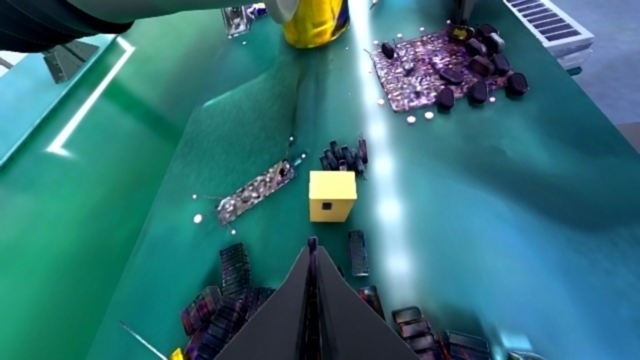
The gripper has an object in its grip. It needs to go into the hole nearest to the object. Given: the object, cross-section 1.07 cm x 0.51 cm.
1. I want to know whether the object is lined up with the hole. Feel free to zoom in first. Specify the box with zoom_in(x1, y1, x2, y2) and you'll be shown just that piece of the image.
zoom_in(250, 160, 410, 320)
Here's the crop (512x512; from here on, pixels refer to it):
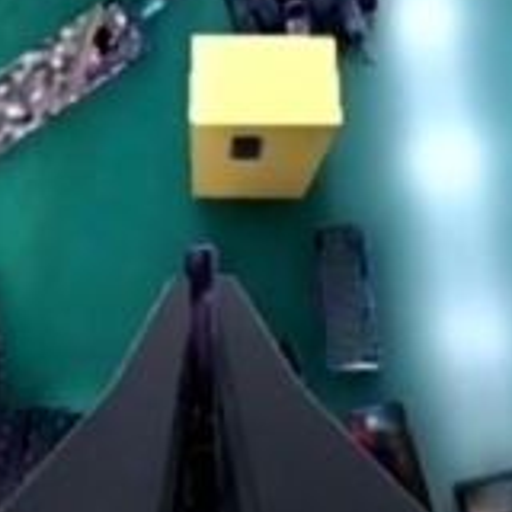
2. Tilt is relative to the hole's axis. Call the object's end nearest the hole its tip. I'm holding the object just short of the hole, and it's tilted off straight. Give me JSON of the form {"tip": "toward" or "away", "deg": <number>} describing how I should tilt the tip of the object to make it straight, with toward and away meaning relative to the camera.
{"tip": "away", "deg": 6}
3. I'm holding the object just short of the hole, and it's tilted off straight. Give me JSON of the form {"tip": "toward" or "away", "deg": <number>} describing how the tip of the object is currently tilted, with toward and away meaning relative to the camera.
{"tip": "toward", "deg": 6}
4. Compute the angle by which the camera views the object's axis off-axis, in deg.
84
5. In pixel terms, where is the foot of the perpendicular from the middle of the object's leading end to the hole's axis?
x=248, y=246
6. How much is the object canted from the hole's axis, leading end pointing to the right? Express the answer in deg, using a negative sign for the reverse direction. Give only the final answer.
-1
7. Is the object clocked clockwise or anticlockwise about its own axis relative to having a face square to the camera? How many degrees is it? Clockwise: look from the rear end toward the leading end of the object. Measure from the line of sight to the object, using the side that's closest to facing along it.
1° anticlockwise
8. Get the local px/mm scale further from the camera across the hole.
2.0
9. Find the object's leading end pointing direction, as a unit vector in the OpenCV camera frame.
[-0.02, -0.93, 0.37]
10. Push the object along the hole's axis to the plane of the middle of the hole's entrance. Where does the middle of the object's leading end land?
x=202, y=148
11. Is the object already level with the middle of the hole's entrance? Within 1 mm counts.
No
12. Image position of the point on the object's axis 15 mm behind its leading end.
x=201, y=343
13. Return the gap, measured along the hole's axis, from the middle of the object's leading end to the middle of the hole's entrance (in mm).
17.6
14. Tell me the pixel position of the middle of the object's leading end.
x=201, y=246
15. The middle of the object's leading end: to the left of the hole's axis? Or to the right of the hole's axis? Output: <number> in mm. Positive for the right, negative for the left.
-7.9
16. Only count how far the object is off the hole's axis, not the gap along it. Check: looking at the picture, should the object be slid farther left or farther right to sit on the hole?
Farther right
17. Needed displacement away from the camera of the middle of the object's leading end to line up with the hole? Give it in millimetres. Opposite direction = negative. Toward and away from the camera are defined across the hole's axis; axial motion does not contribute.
0.2
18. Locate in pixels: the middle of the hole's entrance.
x=246, y=148
